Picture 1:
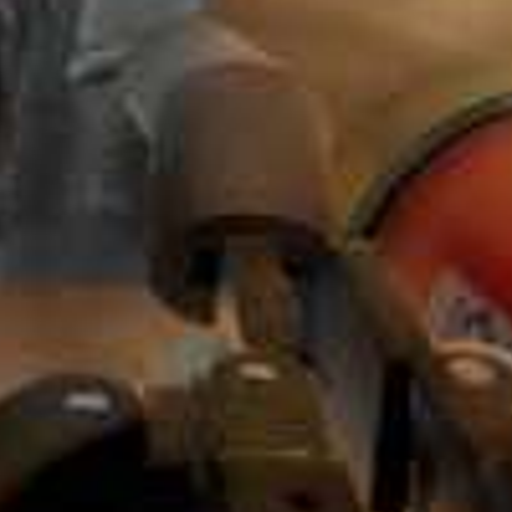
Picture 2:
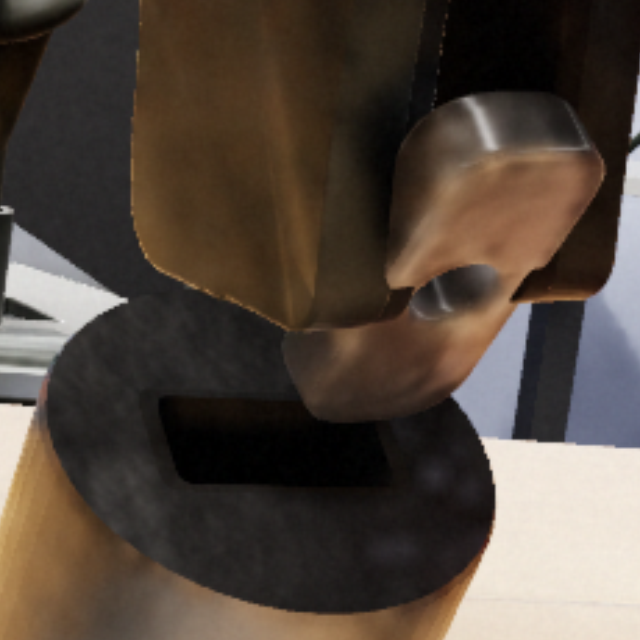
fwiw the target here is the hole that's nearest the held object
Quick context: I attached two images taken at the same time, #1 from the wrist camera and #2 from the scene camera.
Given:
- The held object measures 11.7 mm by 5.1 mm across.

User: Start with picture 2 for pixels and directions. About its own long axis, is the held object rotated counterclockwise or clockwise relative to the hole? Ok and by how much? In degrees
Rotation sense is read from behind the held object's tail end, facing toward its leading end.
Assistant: counterclockwise, 12°
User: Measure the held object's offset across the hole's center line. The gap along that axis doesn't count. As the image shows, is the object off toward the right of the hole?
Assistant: Yes
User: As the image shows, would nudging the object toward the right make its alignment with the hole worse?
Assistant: Yes
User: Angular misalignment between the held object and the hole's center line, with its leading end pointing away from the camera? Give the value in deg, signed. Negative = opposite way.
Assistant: 6
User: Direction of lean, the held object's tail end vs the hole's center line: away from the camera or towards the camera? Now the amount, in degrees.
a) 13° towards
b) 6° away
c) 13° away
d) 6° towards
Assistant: d
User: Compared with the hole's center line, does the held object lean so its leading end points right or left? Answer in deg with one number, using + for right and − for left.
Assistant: -8
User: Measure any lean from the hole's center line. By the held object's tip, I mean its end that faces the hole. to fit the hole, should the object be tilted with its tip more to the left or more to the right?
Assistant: right
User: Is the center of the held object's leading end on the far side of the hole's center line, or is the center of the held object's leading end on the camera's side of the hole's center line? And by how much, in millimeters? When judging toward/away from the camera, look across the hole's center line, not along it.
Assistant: far side, 4 mm
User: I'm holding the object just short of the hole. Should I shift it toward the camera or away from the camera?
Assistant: I should shift it toward the camera.
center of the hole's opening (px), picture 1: (243,274)
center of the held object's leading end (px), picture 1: (280,284)
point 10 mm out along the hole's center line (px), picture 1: (245,328)
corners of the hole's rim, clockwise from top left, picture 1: (205,251), (296,267), (278,297), (190,281)
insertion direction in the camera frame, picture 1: [0.03, -0.77, 0.63]
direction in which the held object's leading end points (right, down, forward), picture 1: [0.00, -0.87, 0.50]
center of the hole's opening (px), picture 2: (276,442)
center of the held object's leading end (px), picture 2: (353,392)
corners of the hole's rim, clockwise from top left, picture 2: (153,395), (366,403), (398,488), (180,483)
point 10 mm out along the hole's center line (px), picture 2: (323,322)
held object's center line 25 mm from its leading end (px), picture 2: (528,125)
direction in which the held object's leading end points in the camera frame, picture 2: [-0.47, 0.61, 0.64]
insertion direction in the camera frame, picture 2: [-0.36, 0.72, 0.59]
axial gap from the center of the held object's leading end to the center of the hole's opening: 2 mm
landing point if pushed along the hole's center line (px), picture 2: (342,419)
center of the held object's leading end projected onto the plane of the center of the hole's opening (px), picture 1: (279,271)
